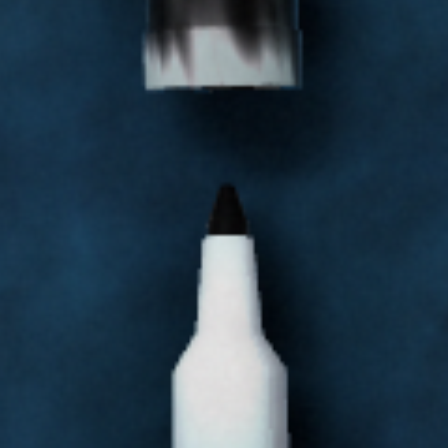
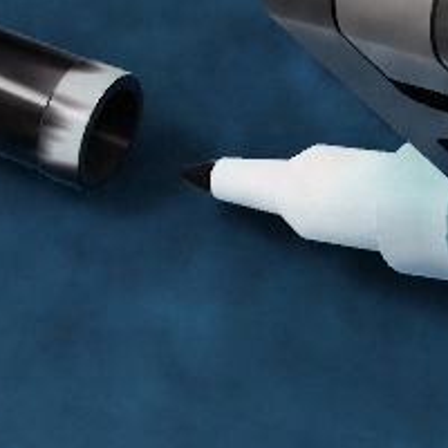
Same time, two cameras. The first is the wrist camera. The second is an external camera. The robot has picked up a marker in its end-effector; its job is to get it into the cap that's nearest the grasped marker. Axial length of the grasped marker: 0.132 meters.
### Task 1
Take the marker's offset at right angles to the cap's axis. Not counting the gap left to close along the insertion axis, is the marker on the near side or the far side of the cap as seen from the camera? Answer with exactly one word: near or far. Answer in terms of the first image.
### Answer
far
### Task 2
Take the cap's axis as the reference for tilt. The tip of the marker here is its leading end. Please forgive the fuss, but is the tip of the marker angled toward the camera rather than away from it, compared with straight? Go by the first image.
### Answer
No
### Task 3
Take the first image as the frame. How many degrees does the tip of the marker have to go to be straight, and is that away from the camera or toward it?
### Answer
18°, toward the camera
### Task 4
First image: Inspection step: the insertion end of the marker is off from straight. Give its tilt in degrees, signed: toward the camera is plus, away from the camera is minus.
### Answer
-18°
